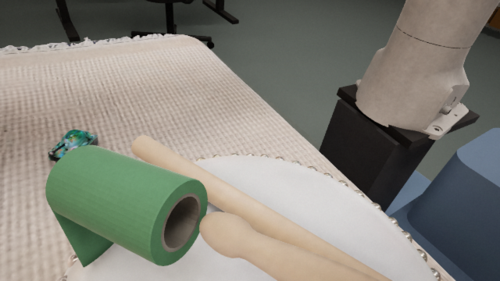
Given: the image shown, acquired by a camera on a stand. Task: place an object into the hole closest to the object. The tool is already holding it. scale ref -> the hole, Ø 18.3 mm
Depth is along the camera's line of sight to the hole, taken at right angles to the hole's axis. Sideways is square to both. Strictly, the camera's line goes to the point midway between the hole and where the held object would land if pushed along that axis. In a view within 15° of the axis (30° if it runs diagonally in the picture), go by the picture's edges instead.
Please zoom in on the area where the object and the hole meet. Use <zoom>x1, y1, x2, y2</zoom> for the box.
<zoom>110, 31, 360, 281</zoom>
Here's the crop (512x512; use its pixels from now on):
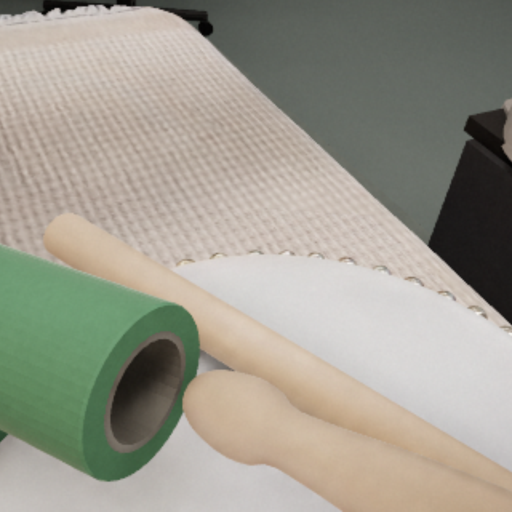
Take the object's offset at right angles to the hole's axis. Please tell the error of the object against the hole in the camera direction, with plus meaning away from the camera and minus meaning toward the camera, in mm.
+2 mm
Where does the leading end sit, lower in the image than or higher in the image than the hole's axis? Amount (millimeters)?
Higher, 3 mm
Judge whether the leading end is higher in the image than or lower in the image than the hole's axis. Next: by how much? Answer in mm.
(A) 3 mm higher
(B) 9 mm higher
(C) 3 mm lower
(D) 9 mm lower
A
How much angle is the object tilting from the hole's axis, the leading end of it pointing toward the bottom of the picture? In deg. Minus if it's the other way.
-4
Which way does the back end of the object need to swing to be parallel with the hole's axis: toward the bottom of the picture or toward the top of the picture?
Up
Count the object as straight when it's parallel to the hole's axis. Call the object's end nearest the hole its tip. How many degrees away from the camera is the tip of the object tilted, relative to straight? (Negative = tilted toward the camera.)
-9°
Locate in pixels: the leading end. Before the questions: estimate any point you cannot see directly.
[188, 389]
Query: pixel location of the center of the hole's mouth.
[148, 391]
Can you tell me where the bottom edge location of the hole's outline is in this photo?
[124, 445]
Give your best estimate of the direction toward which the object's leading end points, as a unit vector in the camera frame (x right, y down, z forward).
[-0.89, -0.35, 0.29]
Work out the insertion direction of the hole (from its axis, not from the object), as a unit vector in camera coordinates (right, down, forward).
[-0.89, -0.22, 0.40]
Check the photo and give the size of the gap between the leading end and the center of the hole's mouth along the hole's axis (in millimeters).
6 mm
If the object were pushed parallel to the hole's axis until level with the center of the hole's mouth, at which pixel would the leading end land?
[160, 377]
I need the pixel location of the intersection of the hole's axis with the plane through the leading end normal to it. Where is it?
[177, 403]
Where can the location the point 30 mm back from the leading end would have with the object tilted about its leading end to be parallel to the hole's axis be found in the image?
[354, 457]
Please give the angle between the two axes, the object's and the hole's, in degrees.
10°
